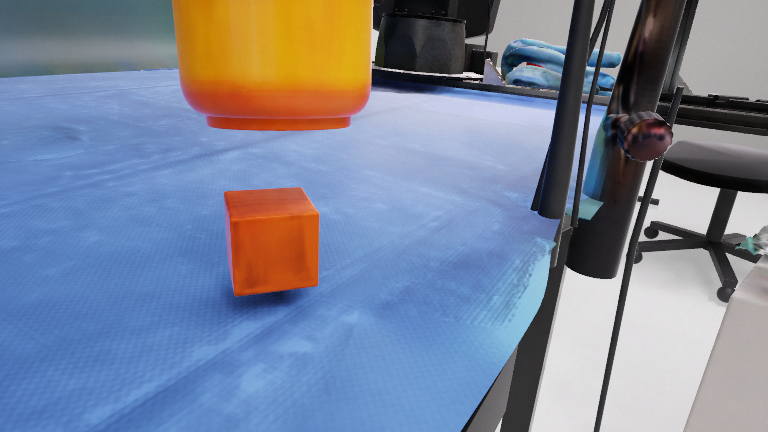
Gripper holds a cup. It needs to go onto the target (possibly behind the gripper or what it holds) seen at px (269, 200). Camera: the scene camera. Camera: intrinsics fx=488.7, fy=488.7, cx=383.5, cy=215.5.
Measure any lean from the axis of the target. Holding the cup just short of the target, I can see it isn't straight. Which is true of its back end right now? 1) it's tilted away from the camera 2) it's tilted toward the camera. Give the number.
1

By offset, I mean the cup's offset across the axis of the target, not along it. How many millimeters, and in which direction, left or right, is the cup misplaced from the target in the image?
3.6 mm, right

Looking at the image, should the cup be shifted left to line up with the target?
Yes

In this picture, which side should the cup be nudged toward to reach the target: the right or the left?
It should be nudged toward the left.

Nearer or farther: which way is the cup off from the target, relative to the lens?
Nearer

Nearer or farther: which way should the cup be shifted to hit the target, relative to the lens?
Farther

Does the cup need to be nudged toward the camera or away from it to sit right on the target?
Away from it
